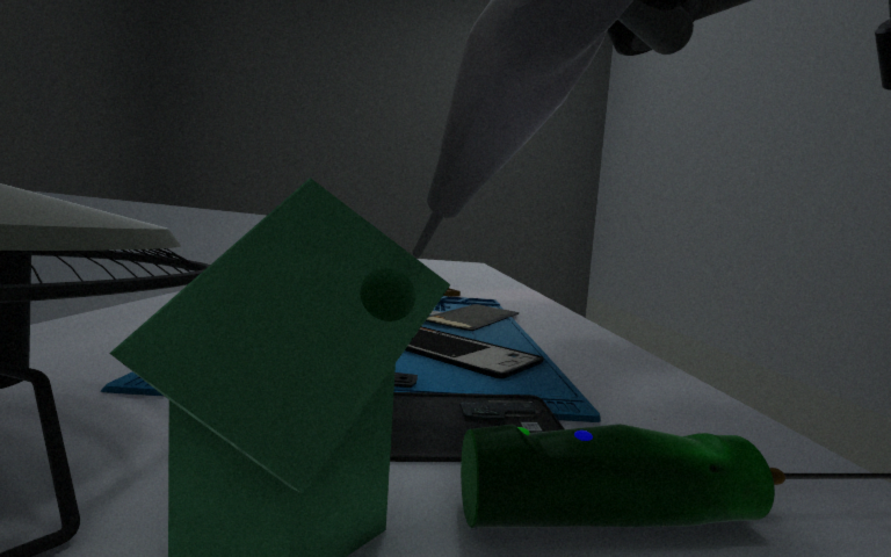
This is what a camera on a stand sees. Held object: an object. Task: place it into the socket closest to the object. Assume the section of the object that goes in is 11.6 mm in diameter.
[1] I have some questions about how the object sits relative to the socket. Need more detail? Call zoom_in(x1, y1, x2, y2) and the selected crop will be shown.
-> zoom_in(280, 100, 550, 370)
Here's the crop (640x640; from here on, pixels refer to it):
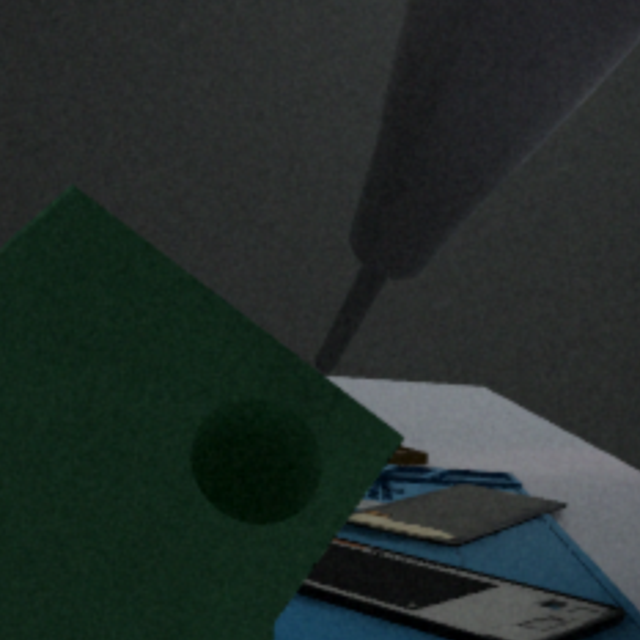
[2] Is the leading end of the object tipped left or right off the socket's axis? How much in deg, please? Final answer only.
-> right, 0.9°
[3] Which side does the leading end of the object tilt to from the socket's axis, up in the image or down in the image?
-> down
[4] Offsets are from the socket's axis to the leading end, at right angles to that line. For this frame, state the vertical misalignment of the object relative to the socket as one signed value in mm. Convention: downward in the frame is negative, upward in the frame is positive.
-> +5.0 mm
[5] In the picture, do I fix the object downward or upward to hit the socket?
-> Fix it downward in the picture.
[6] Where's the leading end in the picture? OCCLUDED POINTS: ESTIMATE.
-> [325, 363]
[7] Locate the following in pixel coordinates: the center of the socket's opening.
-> [257, 460]
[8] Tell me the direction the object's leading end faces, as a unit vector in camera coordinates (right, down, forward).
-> [-0.32, 0.45, 0.83]
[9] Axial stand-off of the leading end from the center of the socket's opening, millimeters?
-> 12.1 mm
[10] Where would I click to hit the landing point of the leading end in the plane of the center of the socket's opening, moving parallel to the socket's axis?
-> [290, 416]
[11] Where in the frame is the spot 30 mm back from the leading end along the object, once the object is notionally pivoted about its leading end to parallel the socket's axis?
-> [459, 155]
